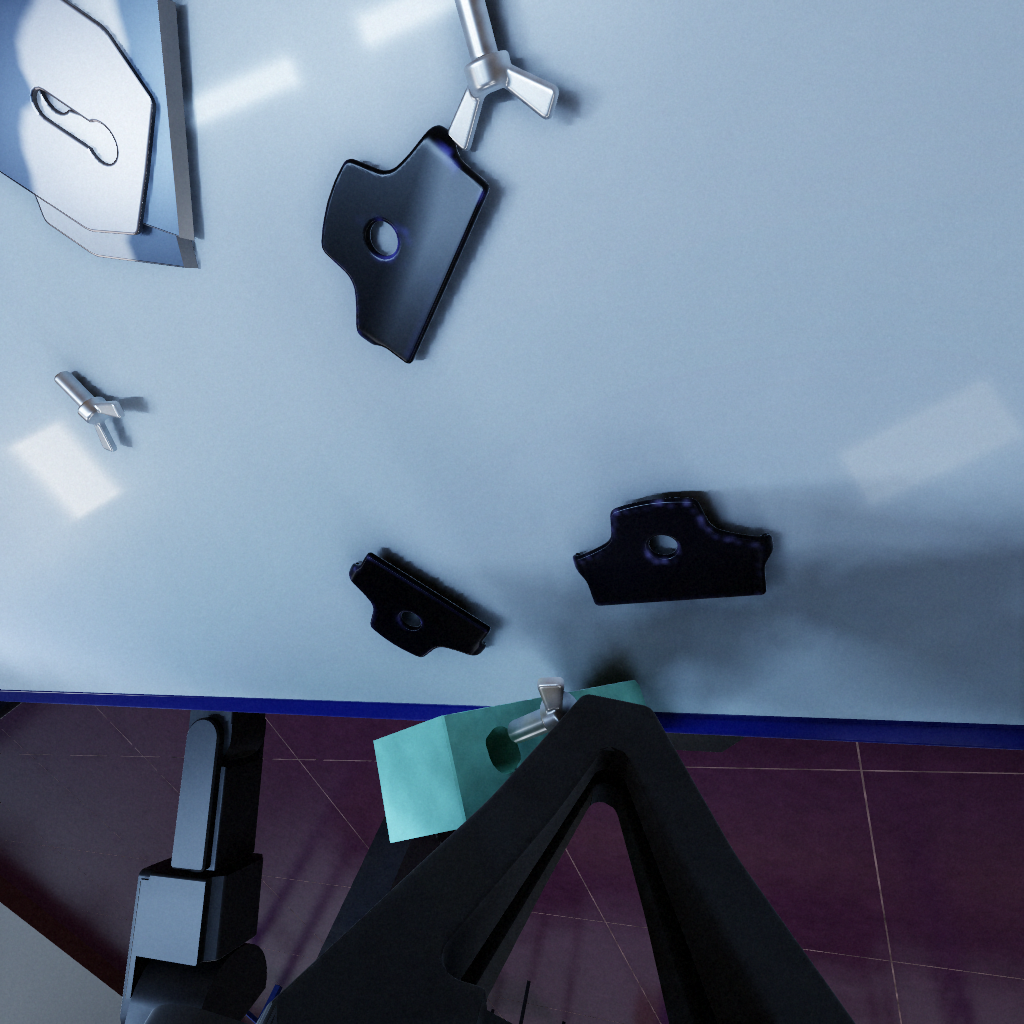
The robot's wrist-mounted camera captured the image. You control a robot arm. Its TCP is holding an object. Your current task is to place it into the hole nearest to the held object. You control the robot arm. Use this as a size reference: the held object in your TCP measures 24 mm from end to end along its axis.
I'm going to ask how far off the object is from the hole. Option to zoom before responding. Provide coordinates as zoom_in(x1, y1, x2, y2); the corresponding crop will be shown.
zoom_in(430, 580, 660, 810)
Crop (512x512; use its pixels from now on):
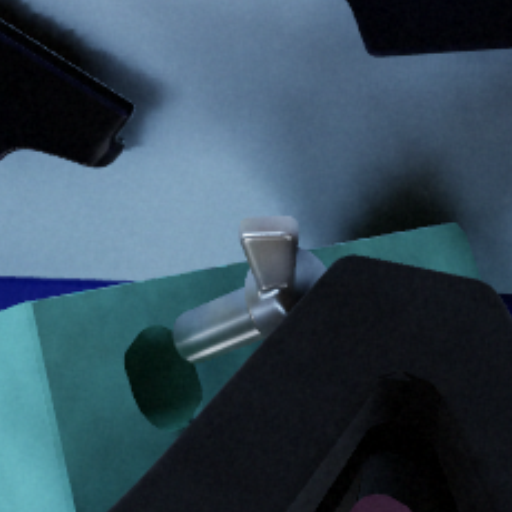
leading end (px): (188, 339)
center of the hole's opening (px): (163, 376)

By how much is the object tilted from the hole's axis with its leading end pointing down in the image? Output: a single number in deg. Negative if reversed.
3

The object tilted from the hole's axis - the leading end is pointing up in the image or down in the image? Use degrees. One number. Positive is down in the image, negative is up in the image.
3
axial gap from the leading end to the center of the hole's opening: 4.7 mm

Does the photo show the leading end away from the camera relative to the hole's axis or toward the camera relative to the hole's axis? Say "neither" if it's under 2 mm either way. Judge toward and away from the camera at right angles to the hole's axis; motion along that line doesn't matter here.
neither
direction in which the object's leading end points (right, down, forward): [-0.66, 0.49, 0.57]
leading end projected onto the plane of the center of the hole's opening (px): (154, 350)

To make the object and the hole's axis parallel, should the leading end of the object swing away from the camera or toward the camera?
toward

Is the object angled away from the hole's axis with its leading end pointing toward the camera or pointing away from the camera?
away

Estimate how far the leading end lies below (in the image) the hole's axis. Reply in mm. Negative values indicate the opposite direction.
-2.6

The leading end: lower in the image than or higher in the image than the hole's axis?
higher
